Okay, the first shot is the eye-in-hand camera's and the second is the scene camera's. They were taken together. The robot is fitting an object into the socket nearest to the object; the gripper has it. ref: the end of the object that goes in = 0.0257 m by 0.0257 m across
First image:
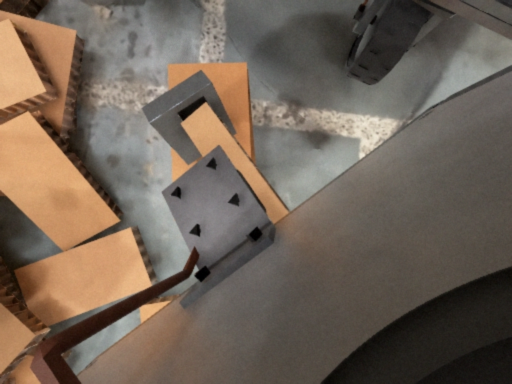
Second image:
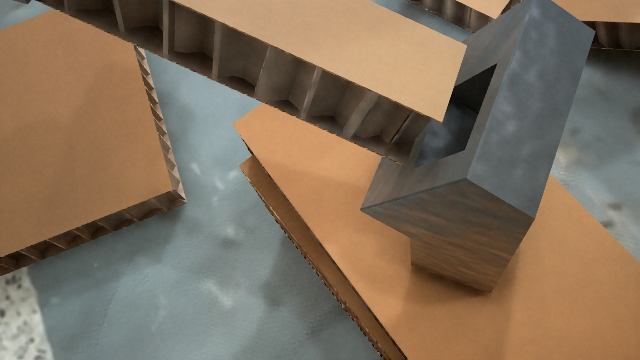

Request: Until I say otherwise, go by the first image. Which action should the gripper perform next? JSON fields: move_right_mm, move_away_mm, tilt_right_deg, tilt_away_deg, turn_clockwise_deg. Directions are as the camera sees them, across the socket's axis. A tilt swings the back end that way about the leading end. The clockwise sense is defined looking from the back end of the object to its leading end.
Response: {"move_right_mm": 0.1, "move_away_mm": -0.3, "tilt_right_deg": -1, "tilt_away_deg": -12, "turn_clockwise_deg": 10}

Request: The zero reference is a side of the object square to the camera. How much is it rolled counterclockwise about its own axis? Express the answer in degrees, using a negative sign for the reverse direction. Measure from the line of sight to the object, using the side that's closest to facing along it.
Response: 8
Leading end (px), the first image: (201, 120)
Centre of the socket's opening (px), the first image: (198, 115)
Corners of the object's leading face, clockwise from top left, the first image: (180, 123), (205, 101), (219, 117), (196, 136)
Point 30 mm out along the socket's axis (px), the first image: (213, 137)
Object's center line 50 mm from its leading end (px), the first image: (233, 165)
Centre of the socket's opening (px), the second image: (452, 118)
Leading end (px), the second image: (435, 108)
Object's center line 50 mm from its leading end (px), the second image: (265, 31)
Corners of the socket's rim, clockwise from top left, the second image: (443, 93), (497, 62), (464, 150), (412, 169)
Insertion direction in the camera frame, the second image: [0.85, 0.47, 0.23]
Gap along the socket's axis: 0.58 cm
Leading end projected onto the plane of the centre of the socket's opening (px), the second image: (452, 118)
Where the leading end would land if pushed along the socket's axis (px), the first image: (198, 116)

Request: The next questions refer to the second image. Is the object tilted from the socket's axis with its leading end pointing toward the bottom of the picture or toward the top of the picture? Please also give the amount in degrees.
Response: Up, 7°

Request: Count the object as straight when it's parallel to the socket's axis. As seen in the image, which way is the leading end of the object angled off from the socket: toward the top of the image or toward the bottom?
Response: top
